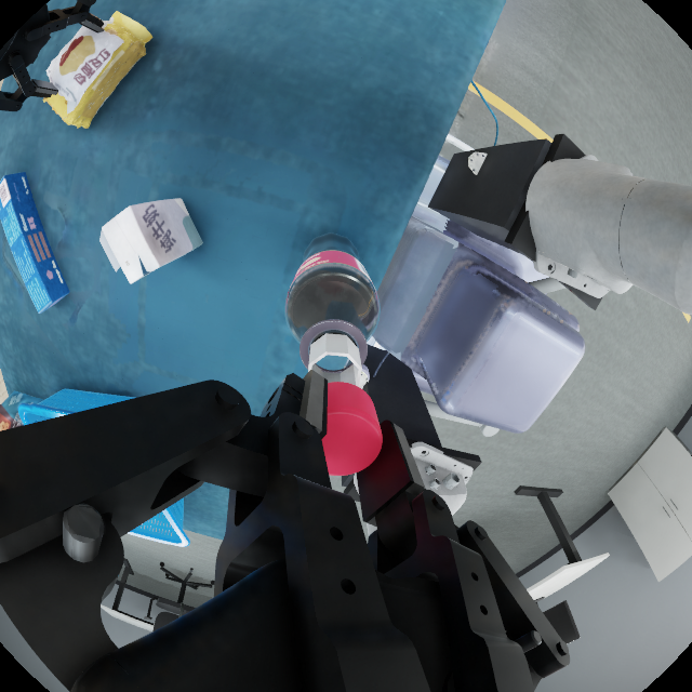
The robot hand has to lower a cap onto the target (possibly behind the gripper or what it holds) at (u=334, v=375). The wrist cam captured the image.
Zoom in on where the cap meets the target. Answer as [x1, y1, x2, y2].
[260, 290, 450, 480]
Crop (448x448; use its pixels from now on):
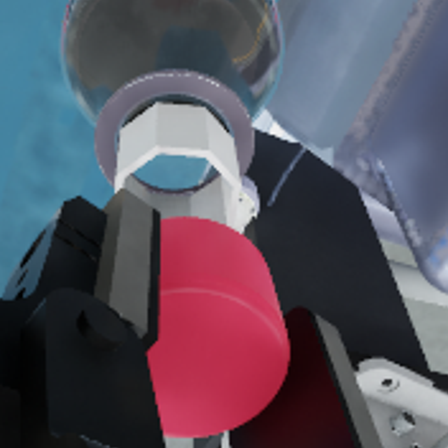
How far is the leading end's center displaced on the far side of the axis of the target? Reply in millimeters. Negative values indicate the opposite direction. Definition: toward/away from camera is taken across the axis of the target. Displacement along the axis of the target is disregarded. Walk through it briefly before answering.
Leading end at (183, 296), target at (176, 202)
Gap along the axis ≈ 19.9 mm
Pushed straight on, it lands at (181, 228)
Its miss has a component of 26.1 px farther from the camera
Scale that way ≈ 4.33 px/mm
Offset = 26.1 / 4.33 = 6.0 mm
=> 6.0
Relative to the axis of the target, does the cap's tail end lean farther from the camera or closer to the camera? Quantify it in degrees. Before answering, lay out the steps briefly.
If it were straight, the cap would be seen about 41° from end-on
It's seen about 31° from end-on
Its tail end leans 41 - 31 = 10° closer to the camera, so its leading end points farther from the camera
=> Closer, 10 deg
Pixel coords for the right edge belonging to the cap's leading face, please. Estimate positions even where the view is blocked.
(272, 292)
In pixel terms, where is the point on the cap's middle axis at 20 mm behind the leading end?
(188, 367)
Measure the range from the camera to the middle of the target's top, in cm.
13.8 cm
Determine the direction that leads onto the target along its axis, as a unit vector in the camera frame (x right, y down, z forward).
[-0.05, -0.48, 0.88]
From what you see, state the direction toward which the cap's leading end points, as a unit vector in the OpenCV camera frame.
[-0.06, -0.32, 0.95]
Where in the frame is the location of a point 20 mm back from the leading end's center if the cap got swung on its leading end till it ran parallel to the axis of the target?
(187, 384)
